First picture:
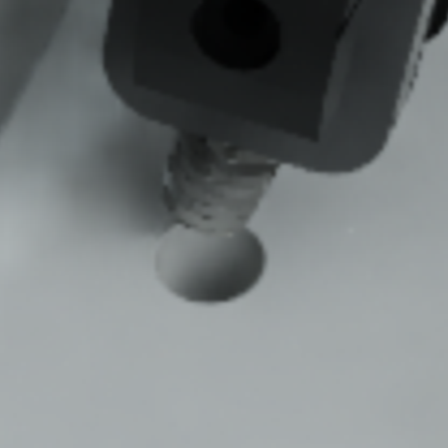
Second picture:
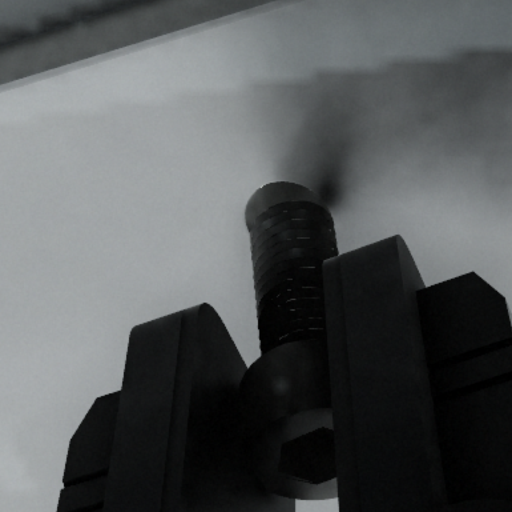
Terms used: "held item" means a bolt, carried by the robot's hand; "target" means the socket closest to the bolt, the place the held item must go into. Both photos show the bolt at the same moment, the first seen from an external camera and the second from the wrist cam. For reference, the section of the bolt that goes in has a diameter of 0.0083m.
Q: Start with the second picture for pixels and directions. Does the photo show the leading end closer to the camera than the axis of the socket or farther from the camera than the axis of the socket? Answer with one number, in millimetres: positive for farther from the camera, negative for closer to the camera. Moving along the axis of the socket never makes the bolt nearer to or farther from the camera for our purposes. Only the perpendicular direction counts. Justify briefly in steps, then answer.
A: The second picture: leading end at x=291, y=229, socket at x=288, y=222
The first picture: leading end at x=202, y=202, socket at x=209, y=258
Let g be the gap along the axis, d the offset away from the second picture's camera, and s the offset to the right in the second picture
s ≈ 0.6 mm
In the second picture it looks 0.5 mm out along the axis: 0.58 g + 0.82 d = 0.5
In the first picture it looks 4.7 mm out along the axis: 0.62 g - 0.72 d + 0.32 s = 4.7
Solving: g = 4.4 mm, d = -2.5 mm
Answer: -2.5

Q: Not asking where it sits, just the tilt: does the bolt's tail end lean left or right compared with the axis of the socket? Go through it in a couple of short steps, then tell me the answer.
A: Leading end at x=291, y=229
20 mm back along its center line: x=310, y=384
If it were straight, that would be at x=230, y=346
The difference has a component of 88.7 px right
At about 11.34 px/mm, that's 88.7 / 11.34 = 7.8 mm
Its tail end leans asin(7.8 / 20) = 23° that way, so its leading end points left
Answer: right

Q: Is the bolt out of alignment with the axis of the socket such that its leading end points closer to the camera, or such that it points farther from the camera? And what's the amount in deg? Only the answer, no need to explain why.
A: 3° closer

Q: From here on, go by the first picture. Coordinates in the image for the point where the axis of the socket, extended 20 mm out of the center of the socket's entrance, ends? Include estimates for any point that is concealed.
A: x=205, y=98

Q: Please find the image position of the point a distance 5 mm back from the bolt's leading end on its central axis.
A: x=224, y=160

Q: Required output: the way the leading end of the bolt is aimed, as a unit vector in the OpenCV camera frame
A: [-0.24, 0.64, 0.73]

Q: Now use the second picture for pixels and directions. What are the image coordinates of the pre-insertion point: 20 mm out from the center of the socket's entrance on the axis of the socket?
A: x=229, y=334

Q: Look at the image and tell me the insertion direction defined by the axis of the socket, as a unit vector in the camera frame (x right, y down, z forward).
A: [0.35, -0.55, 0.76]

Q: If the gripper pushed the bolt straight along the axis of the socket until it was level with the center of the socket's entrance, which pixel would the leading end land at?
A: x=303, y=206

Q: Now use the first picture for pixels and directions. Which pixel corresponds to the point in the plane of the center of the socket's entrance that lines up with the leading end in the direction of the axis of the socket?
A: x=203, y=235

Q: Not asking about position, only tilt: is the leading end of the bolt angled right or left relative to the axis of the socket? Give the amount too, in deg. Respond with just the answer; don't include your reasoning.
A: 22° left

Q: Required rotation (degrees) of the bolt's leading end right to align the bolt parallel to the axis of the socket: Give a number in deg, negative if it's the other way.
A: 22
